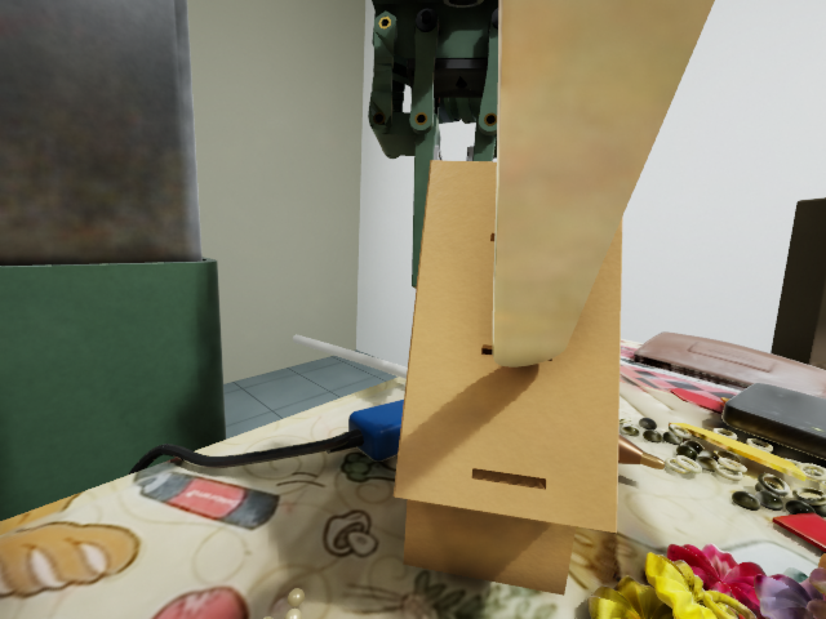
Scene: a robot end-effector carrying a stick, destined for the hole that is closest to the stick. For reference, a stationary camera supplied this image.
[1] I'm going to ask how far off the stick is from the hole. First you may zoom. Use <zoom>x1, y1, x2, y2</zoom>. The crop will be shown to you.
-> <zoom>360, 160, 700, 500</zoom>
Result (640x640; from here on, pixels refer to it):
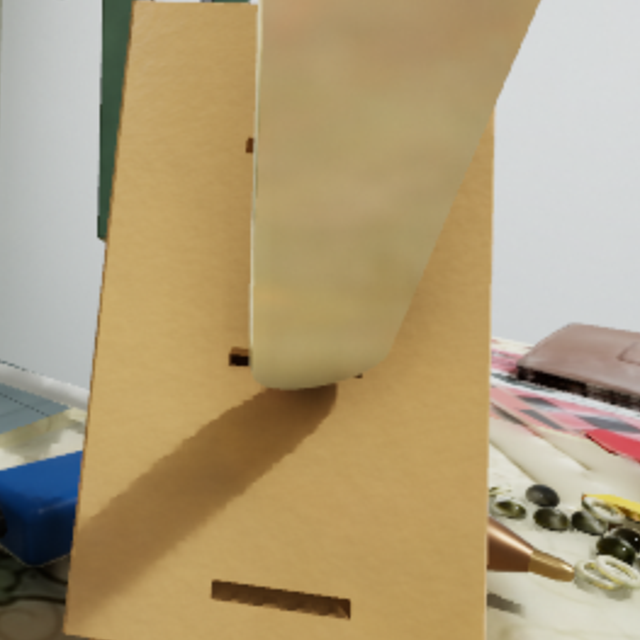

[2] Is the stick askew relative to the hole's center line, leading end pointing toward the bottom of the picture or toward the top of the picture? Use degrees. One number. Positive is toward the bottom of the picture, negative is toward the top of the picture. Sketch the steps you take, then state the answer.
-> Leading end at (312, 381)
50 mm back along its center line: (382, 58)
If it were straight, that would be at (474, 338)
The difference has a component of 297.0 px toward the top of the picture
At about 18.33 px/mm, that's 297.0 / 18.33 = 16.2 mm
Its rear end leans asin(16.2 / 50) = 19° that way, so its leading end points toward the bottom of the picture
Answer: 19

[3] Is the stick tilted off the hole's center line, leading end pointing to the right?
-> yes

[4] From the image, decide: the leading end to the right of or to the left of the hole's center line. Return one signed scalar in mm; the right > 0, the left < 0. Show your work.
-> Leading end at (312, 381), hole at (295, 362)
Gap along the axis ≈ 0.2 mm
Pushed straight in, it lands at (312, 381)
Its miss has a component of 16.4 px to the right
Scale that way ≈ 8.79 px/mm
Offset = 16.4 / 8.79 = 1.9 mm
Answer: 1.9

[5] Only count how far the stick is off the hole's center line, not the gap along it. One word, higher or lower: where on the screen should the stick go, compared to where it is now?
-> higher

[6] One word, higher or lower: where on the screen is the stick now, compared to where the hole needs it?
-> lower

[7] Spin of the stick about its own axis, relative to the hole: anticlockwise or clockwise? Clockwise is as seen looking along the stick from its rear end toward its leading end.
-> anticlockwise

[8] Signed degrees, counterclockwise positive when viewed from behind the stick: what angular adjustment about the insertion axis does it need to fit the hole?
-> -15
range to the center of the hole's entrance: 8.8 cm
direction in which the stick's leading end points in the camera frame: [0.18, 0.49, 0.86]
